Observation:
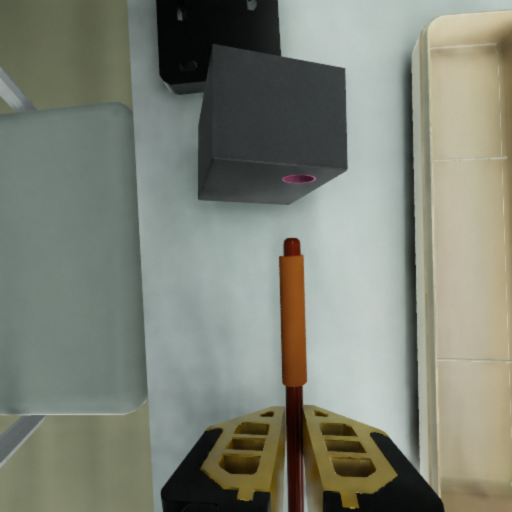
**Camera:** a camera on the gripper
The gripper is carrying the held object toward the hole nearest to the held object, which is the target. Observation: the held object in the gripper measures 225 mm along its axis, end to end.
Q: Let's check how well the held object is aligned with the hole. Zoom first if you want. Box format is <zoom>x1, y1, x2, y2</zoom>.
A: <zoom>210, 150, 400, 340</zoom>
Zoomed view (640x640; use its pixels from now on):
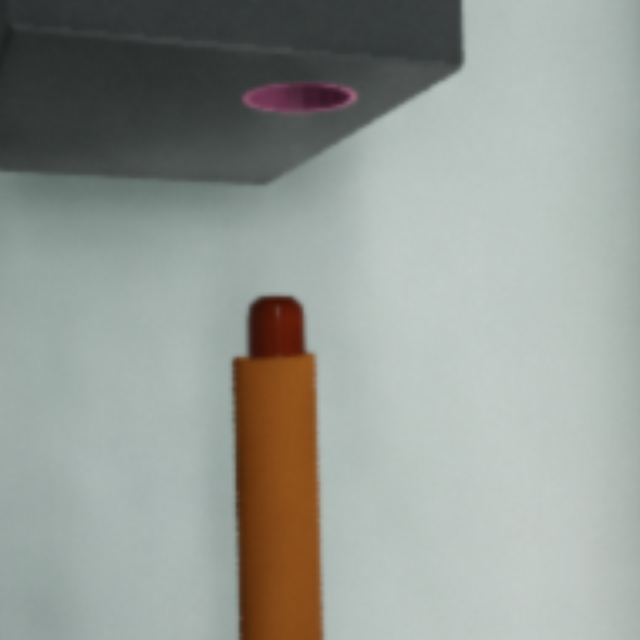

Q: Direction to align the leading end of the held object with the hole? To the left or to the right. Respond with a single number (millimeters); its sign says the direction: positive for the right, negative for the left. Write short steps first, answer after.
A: Leading end at (275, 295), hole at (299, 98)
Gap along the axis ≈ 23.4 mm
Pushed straight in, it lands at (272, 108)
Its miss has a component of 27.0 px to the left
Scale that way ≈ 8.25 px/mm
Offset = 27.0 / 8.25 = 3.3 mm
Final answer: 3.3

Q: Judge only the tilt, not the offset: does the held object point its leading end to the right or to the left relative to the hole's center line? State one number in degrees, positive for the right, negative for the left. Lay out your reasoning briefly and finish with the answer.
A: Leading end at (275, 295)
30 mm back along its center line: (279, 539)
If it were straight, that would be at (278, 541)
The difference has a component of 0.7 px to the right
At about 8.24 px/mm, that's 0.7 / 8.24 = 0.1 mm
Its tail end leans asin(0.1 / 30) = 0° that way
Final answer: 0

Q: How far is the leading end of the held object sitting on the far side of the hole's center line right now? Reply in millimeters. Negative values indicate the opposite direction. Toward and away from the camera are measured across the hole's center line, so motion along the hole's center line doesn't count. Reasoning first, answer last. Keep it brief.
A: Leading end at (275, 295), hole at (299, 98)
Gap along the axis ≈ 23.4 mm
Pushed straight in, it lands at (272, 108)
Its miss has a component of 8.7 px further from the camera
Scale that way ≈ 2.41 px/mm
Offset = 8.7 / 2.41 = 3.6 mm
Final answer: 3.6

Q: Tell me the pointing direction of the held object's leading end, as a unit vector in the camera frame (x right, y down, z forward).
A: [-0.02, -1.00, 0.00]
